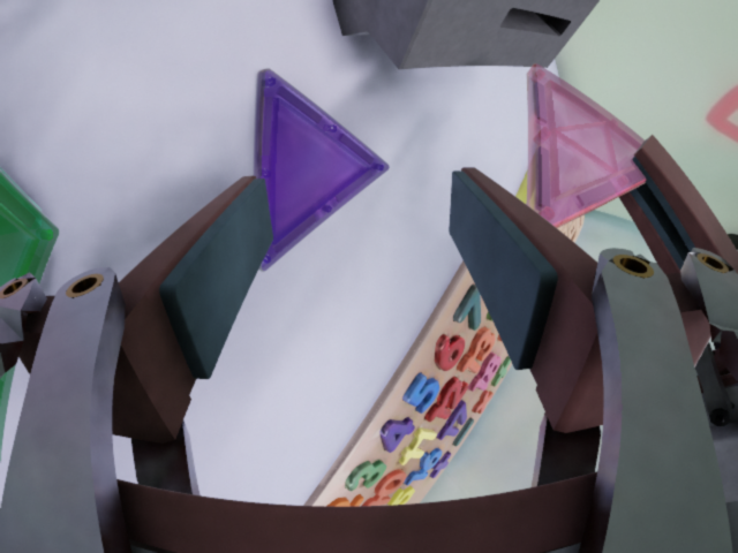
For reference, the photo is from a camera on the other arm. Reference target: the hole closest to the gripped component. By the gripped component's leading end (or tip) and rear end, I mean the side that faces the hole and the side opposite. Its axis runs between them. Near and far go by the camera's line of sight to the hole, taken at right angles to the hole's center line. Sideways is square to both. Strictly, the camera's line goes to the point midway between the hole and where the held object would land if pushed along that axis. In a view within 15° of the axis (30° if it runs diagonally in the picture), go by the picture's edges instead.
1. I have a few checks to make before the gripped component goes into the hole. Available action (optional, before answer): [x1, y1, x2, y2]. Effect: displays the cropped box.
[370, 0, 670, 300]
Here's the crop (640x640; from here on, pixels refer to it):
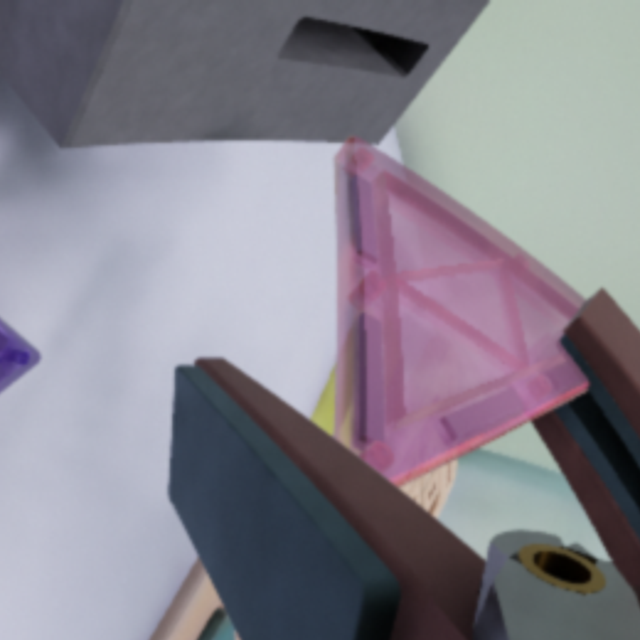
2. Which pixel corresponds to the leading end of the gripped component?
(343, 146)
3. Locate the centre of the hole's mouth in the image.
(360, 49)
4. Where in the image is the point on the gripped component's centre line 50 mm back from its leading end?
(536, 395)
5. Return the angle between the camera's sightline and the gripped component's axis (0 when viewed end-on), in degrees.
64°
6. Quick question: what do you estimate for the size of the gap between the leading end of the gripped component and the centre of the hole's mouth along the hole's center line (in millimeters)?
17 mm
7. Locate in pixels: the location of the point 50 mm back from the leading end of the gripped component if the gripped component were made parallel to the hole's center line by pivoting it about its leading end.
(532, 398)
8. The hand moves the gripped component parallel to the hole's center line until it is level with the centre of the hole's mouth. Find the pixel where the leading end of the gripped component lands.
(282, 81)
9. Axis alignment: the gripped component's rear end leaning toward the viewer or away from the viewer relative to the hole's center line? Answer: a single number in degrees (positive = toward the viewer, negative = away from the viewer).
0
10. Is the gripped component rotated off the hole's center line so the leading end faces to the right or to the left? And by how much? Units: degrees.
Left, 1°
